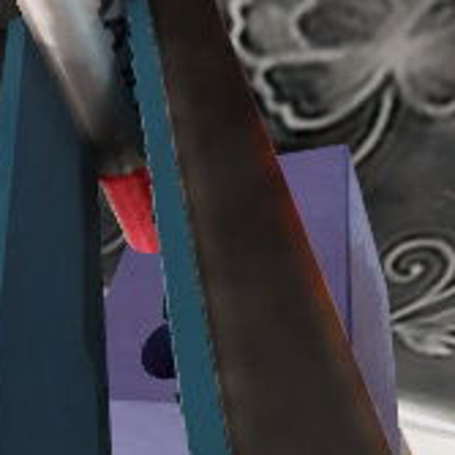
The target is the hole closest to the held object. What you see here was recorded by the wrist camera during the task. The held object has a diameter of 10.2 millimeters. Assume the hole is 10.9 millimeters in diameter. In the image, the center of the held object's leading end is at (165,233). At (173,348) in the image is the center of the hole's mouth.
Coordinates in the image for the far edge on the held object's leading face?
(154,214)

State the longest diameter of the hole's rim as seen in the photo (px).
70

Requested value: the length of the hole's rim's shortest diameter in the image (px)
53

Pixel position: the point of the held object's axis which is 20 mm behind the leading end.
(114,108)

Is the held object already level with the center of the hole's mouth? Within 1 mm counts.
No

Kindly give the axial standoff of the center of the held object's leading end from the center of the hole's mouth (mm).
21.9

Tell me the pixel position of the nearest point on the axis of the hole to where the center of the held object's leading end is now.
(116,246)

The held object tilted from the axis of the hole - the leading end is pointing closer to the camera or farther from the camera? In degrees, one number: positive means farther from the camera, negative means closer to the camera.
2

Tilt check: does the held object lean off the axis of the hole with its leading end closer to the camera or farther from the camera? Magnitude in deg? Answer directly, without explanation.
2° farther

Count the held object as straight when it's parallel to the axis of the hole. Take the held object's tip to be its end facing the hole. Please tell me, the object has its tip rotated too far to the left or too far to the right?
Too far to the left.

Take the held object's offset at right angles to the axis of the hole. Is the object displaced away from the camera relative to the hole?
No

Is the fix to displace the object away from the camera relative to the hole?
Yes
